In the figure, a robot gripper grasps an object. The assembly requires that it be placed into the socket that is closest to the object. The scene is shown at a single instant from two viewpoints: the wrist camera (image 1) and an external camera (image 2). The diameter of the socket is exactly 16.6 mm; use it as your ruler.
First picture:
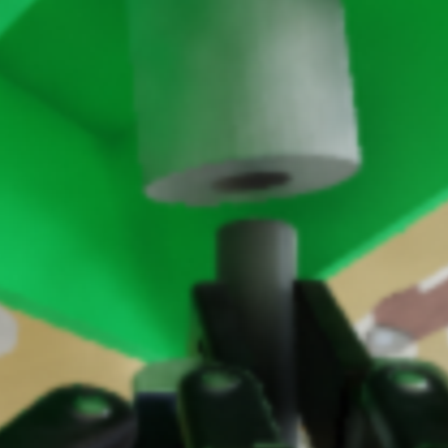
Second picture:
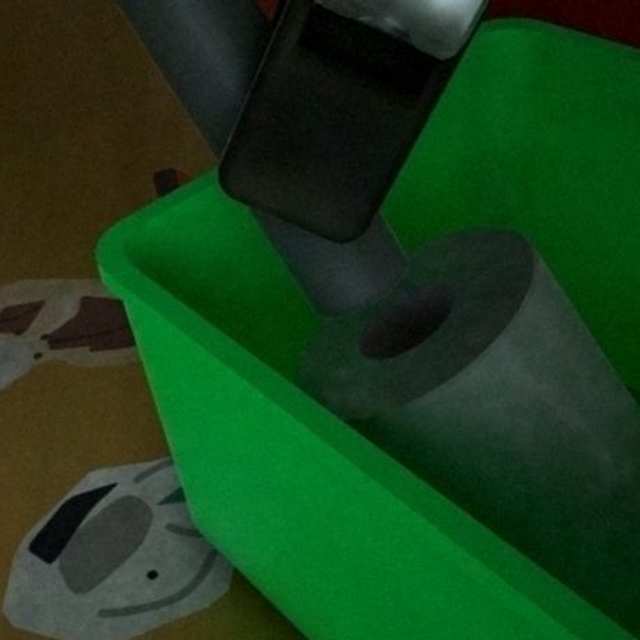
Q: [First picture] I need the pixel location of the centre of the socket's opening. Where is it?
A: [249, 182]
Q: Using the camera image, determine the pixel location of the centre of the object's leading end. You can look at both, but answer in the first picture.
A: [254, 225]
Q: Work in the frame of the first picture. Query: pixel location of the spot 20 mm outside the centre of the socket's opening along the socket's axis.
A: [259, 283]
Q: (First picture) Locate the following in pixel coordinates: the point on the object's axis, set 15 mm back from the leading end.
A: [255, 300]
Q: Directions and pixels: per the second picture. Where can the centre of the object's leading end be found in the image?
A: [364, 291]
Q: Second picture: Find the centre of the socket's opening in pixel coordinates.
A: [405, 320]
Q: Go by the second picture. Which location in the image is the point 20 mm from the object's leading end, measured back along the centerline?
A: [296, 180]
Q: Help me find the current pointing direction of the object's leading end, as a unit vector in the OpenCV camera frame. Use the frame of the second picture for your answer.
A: [0.56, 0.75, 0.34]
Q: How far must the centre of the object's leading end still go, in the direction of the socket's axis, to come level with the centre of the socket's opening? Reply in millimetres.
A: 8.3 mm
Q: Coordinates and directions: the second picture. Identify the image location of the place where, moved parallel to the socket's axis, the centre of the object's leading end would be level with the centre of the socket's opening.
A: [393, 329]
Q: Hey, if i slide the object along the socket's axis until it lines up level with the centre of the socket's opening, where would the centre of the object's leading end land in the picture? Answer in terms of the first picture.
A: [250, 184]
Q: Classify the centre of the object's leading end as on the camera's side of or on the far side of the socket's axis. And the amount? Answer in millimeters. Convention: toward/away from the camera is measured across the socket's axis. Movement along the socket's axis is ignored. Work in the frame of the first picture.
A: 2.2 mm to the far side
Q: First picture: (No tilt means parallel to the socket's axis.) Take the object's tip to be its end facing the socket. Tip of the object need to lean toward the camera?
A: Yes
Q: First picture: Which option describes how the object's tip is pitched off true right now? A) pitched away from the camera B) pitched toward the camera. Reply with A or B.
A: A
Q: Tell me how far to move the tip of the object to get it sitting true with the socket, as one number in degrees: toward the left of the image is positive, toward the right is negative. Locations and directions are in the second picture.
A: -5°
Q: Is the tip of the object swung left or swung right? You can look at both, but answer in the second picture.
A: It's swung left.
